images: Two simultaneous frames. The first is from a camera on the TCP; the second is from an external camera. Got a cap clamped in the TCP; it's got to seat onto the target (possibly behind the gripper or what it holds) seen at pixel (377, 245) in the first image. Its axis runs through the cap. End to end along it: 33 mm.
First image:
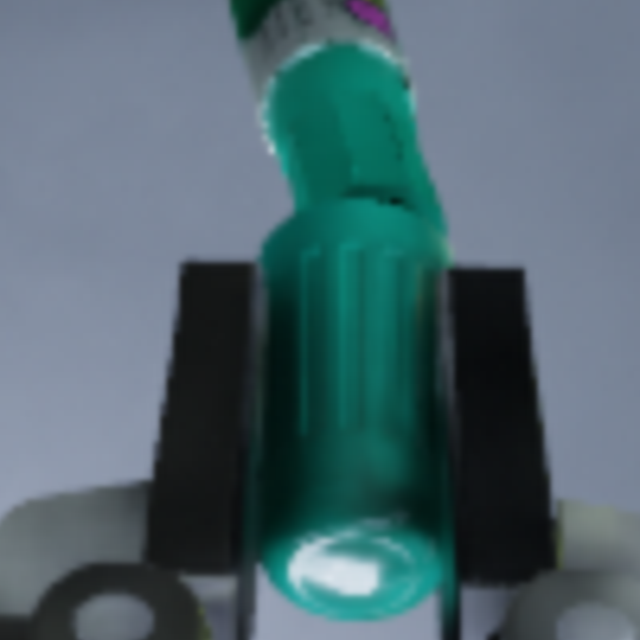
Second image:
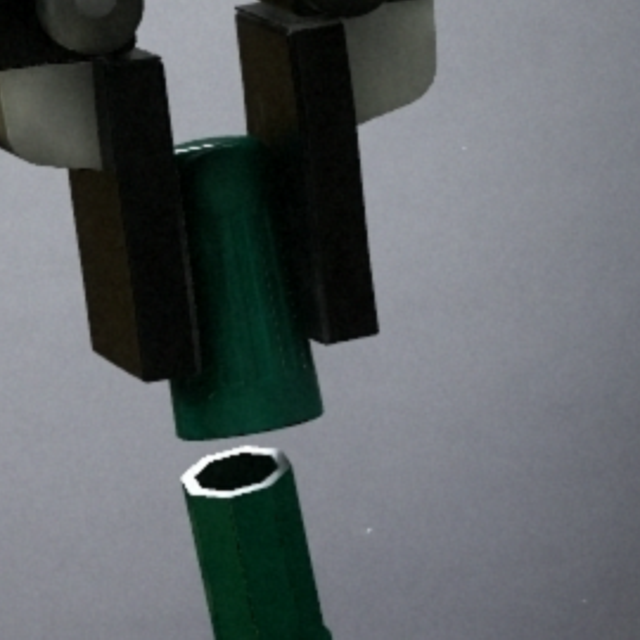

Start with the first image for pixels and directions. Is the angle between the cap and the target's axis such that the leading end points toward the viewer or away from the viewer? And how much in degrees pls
Toward, 14°
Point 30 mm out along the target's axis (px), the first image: [428, 421]
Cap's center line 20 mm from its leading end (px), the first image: [356, 443]
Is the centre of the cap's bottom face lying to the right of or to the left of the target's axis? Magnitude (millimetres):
Left, 2 mm
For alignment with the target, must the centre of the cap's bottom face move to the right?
Yes
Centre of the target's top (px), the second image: [236, 471]
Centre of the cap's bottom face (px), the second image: [249, 426]
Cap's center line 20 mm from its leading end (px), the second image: [221, 254]
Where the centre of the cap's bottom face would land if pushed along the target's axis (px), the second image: [257, 466]
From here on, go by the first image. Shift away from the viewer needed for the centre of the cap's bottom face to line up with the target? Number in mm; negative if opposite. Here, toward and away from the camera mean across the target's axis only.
1
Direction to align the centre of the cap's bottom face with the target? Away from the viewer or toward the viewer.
Away
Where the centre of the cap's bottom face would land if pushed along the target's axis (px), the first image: [349, 243]
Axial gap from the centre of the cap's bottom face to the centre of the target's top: 5 mm
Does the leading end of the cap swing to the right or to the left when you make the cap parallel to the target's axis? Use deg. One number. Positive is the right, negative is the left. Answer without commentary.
-10
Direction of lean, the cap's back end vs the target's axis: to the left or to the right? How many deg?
Left, 10°
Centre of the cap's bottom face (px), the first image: [356, 269]
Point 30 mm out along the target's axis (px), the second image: [187, 233]
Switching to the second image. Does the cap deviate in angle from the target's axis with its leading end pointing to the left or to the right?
Left
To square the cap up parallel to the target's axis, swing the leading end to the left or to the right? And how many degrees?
Right, 2°
